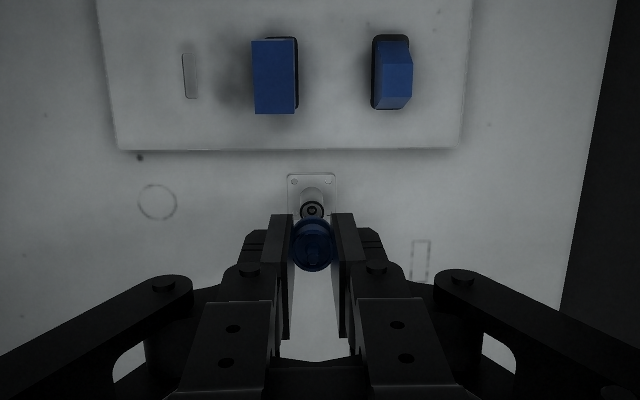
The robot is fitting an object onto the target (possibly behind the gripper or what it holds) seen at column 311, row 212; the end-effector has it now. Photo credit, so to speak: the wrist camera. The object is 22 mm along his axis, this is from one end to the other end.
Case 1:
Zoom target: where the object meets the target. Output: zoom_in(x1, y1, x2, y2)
zoom_in(250, 180, 360, 290)
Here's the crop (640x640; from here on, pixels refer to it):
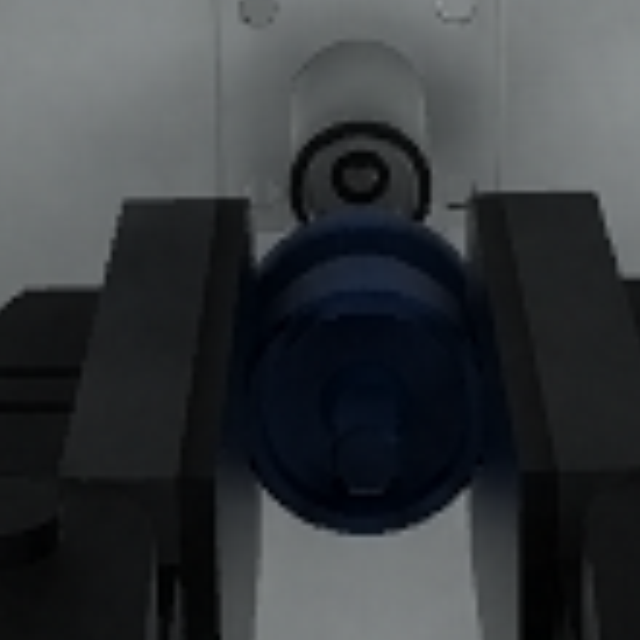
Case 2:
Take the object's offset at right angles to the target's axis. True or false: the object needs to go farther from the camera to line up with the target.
False
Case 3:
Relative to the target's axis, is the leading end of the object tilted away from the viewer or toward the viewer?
Away
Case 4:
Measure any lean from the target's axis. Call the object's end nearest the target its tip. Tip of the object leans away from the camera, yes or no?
Yes
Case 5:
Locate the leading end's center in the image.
[362, 331]
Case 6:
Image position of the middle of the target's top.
[360, 191]
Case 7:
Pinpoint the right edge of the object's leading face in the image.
[490, 328]
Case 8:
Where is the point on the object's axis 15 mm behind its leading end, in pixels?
[363, 414]
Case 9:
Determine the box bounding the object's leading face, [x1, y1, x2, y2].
[234, 207, 489, 453]
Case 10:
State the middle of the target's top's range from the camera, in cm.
16.8 cm
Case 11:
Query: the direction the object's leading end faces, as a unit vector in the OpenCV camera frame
[-0.02, -0.21, 0.98]
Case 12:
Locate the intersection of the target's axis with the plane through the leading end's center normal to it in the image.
[361, 243]
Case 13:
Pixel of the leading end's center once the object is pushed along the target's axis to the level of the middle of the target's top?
[361, 276]
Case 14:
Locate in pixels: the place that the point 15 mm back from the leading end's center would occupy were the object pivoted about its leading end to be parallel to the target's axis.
[365, 452]
